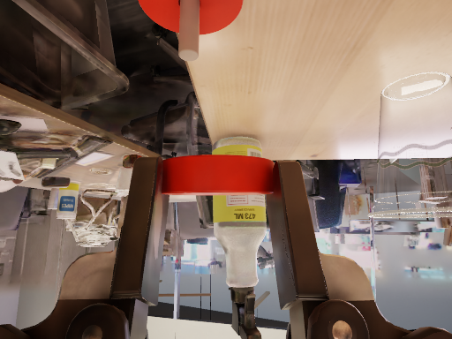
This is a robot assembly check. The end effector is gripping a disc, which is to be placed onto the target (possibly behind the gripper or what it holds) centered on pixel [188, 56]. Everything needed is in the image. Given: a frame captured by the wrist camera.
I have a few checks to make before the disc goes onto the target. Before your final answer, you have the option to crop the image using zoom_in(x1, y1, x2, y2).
zoom_in(80, 0, 330, 250)
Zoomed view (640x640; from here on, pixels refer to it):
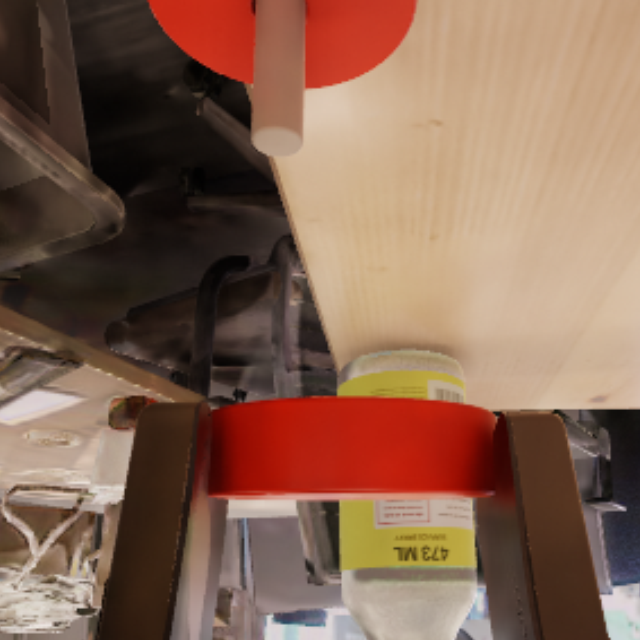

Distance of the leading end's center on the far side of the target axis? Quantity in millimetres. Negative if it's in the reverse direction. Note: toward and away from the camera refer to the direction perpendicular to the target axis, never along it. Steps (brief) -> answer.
Leading end at [350, 417], target at [277, 144]
Gap along the axis ≈ 35.9 mm
Pushed straight on, it lands at [351, 163]
Its miss has a component of 16.5 px to the far side
Scale that way ≈ 4.18 px/mm
Offset = 16.5 / 4.18 = 3.9 mm
Final answer: +3.9

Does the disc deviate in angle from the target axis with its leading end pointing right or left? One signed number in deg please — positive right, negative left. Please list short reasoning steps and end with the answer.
Leading end at [350, 417]
10 mm back along its center line: [351, 495]
If it were straight, that would be at [350, 495]
The difference has a component of 0.6 px right
At about 7.93 px/mm, that's 0.6 / 7.93 = 0.1 mm
Its rear end leans asin(0.1 / 10) = 1° that way, so its leading end points left
Final answer: -1

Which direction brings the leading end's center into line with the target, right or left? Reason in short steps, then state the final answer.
Leading end at [350, 417], target at [277, 144]
Gap along the axis ≈ 35.9 mm
Pushed straight on, it lands at [351, 163]
Its miss has a component of 73.6 px right
Scale that way ≈ 7.44 px/mm
Offset = 73.6 / 7.44 = 9.9 mm
Final answer: left

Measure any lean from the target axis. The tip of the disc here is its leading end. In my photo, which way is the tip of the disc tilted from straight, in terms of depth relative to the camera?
Toward the camera

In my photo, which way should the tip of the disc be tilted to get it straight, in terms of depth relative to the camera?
Away from the camera

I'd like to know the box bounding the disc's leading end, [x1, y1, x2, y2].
[203, 395, 496, 432]

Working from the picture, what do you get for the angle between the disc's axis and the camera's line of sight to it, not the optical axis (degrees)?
83

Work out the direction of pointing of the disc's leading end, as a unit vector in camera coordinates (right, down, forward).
[0.00, -0.99, 0.10]

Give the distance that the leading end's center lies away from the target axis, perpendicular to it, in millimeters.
10.7
